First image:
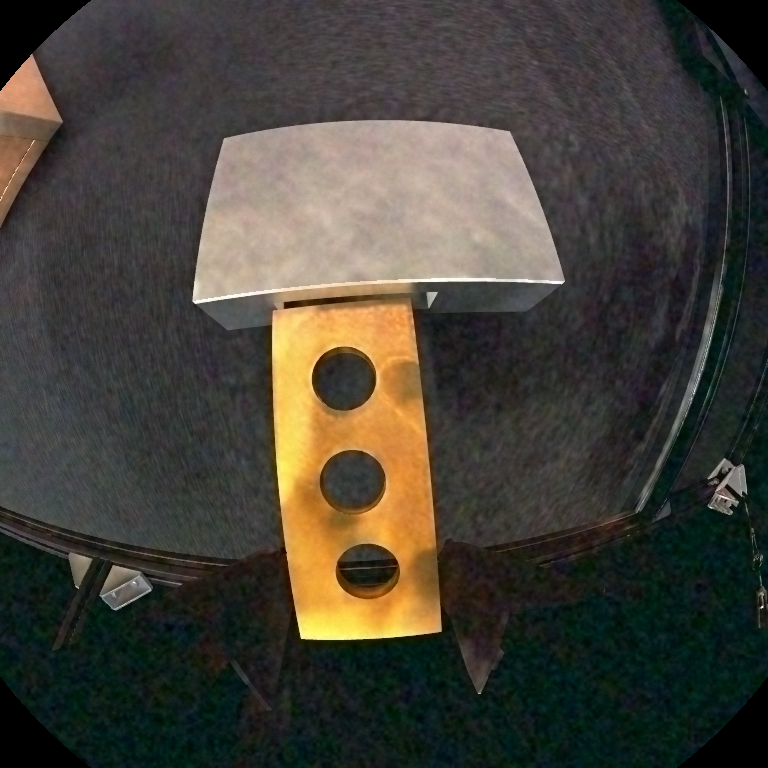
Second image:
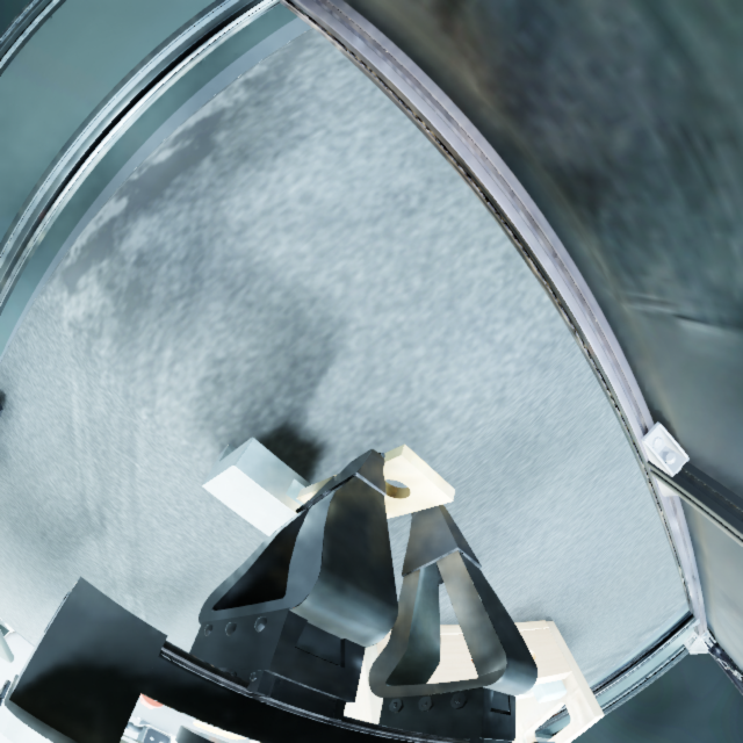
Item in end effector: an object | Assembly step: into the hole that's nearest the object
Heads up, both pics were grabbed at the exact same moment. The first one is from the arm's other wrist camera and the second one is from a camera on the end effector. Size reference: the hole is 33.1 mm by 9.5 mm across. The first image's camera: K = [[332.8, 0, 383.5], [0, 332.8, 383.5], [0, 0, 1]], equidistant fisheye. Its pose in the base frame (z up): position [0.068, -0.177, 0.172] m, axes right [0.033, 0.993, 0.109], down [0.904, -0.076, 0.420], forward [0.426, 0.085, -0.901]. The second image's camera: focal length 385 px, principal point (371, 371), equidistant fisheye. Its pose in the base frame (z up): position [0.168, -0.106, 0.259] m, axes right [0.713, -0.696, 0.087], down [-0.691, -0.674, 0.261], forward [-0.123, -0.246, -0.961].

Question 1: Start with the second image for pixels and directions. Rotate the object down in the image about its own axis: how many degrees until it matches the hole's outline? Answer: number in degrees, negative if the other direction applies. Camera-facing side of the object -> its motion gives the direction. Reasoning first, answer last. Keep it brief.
Across its leading end, its midline runs from (298, 493) to (341, 524)
Matched to the hole, that would run from (298, 493) to (341, 525)
So it's rolled about 1° down in the image
Final answer: -1

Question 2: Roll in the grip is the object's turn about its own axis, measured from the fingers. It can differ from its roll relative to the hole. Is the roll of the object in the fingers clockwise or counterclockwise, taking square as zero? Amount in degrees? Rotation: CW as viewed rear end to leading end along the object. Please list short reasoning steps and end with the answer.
Across its leading end, its midline runs from (298, 493) to (341, 524)
Square in the fingers, that would run from (298, 493) to (341, 525)
So it's rolled about 1° counterclockwise
Final answer: Counterclockwise, 1°

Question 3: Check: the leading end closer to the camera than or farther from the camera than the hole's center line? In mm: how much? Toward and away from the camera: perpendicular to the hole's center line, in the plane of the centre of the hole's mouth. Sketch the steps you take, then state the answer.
The second image: leading end at (320, 509), hole at (315, 506)
The first image: leading end at (341, 306), hole at (356, 304)
Let g be the gap along the axis, d the offset away from the second image's camera, and s the offset downward in the second image
s ≈ 2.5 mm
In the second image it looks 1.6 mm out along the axis: 0.56 g + 0.83 d - 0.01 s = 1.6
In the first image it looks 0.2 mm out along the axis: 0.93 g + 0.28 d - 0.25 s = 0.2
Solving: g = 0.4 mm, d = 1.7 mm
Final answer: Farther, 1.7 mm
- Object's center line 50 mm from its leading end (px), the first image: (360, 549)
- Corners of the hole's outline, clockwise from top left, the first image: (273, 303), (438, 291), (429, 308), (283, 318)
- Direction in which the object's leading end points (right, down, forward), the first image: [-0.08, -0.99, 0.14]
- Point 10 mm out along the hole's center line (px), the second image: (327, 502)
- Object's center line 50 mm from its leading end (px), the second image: (390, 487)
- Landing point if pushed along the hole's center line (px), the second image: (320, 510)
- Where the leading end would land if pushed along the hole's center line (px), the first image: (341, 305)
